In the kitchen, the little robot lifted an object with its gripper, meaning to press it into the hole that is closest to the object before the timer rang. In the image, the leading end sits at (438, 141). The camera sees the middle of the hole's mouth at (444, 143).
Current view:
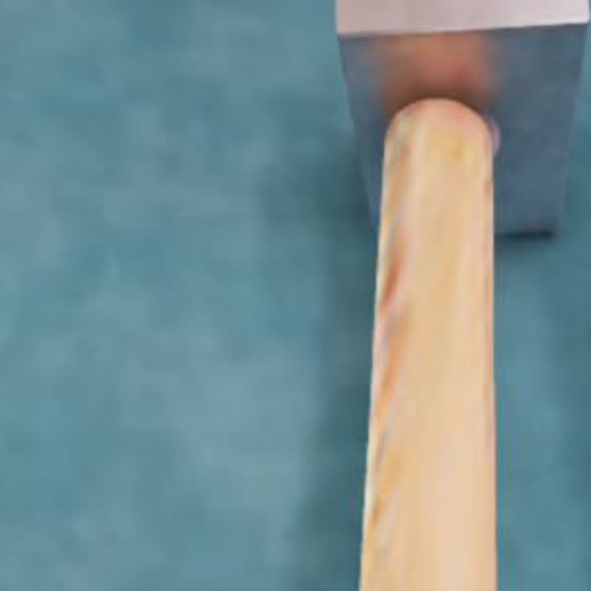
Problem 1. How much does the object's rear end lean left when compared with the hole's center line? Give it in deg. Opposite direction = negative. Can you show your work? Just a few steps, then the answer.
Leading end at (438, 141)
50 mm back along its center line: (435, 304)
If it were straight, that would be at (450, 324)
The difference has a component of 13.7 px left
At about 4.4 px/mm, that's 13.7 / 4.4 = 3.1 mm
Its rear end leans asin(3.1 / 50) = 4° that way, so its leading end points right
=> +4
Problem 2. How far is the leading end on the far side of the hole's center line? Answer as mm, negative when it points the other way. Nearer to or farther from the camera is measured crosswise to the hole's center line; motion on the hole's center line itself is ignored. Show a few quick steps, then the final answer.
Leading end at (438, 141), hole at (444, 143)
Gap along the axis ≈ 4.3 mm
Pushed straight in, it lands at (437, 127)
Its miss has a component of 16.4 px closer to the camera
Scale that way ≈ 2.85 px/mm
Offset = 16.4 / 2.85 = 5.8 mm
=> -5.8
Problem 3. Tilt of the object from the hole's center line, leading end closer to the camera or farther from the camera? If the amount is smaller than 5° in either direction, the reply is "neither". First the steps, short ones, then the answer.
Leading end at (438, 141)
50 mm back along its center line: (435, 304)
If it were straight, that would be at (450, 324)
The difference has a component of 18.0 px closer to the camera
At about 2.28 px/mm, that's 18.0 / 2.28 = 7.9 mm
Its rear end leans asin(7.9 / 50) = 9° that way, so its leading end points farther from the camera
=> farther
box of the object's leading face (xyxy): [385, 95, 491, 182]
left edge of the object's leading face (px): (385, 143)
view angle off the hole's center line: 50°
